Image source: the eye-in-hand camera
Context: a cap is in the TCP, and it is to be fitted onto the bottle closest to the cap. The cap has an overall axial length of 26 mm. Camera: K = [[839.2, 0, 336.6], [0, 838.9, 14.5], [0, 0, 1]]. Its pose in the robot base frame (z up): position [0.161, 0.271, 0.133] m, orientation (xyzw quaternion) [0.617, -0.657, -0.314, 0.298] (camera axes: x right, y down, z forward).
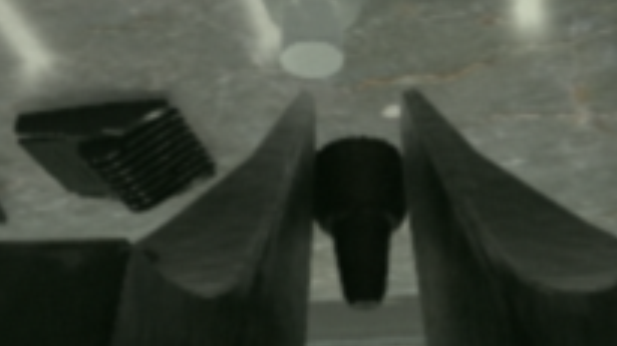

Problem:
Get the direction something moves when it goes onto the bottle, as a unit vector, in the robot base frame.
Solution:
[0.00, 0.00, -1.00]

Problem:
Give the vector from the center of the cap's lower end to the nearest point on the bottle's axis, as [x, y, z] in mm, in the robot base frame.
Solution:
[3.2, 7.9, 0.0]

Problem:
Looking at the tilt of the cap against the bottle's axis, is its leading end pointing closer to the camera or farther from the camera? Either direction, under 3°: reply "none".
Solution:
none

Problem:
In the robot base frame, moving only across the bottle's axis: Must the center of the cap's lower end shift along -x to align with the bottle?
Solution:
no

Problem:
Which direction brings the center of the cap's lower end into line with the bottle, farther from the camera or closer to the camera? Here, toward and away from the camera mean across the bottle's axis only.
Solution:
closer

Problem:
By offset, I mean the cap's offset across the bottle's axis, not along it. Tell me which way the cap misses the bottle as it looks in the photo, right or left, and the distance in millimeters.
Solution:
Right, 8.0 millimeters

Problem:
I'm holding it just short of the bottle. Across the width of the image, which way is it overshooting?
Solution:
To the right.

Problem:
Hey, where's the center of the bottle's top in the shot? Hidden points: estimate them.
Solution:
(311, 60)

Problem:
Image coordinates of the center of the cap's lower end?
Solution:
(357, 158)

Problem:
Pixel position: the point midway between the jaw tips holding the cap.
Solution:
(354, 78)

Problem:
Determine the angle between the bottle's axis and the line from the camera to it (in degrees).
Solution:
54

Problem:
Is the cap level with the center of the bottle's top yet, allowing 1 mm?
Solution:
no

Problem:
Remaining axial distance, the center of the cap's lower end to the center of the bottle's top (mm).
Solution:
18.9 mm

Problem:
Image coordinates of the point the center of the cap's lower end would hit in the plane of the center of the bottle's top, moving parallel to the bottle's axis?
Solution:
(355, 68)

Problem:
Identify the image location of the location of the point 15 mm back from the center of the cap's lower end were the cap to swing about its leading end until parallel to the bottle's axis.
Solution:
(359, 241)

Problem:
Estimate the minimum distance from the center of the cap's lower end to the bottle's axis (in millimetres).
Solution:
8.5
